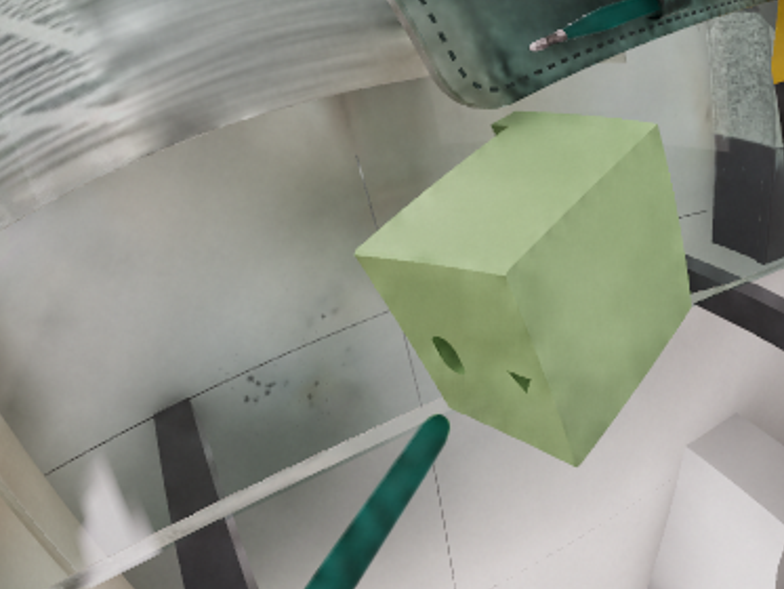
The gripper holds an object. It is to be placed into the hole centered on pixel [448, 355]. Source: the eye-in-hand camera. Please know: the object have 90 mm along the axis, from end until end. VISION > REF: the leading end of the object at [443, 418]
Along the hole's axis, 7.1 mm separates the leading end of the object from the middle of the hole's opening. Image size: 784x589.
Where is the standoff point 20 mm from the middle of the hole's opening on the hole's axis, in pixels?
[359, 451]
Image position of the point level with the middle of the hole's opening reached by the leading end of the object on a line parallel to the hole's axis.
[472, 386]
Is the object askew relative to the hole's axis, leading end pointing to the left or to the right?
left
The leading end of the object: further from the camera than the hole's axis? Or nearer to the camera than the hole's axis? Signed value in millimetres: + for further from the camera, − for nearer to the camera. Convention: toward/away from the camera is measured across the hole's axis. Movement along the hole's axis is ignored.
2.8
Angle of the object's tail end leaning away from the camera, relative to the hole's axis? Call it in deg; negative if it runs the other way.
0.1
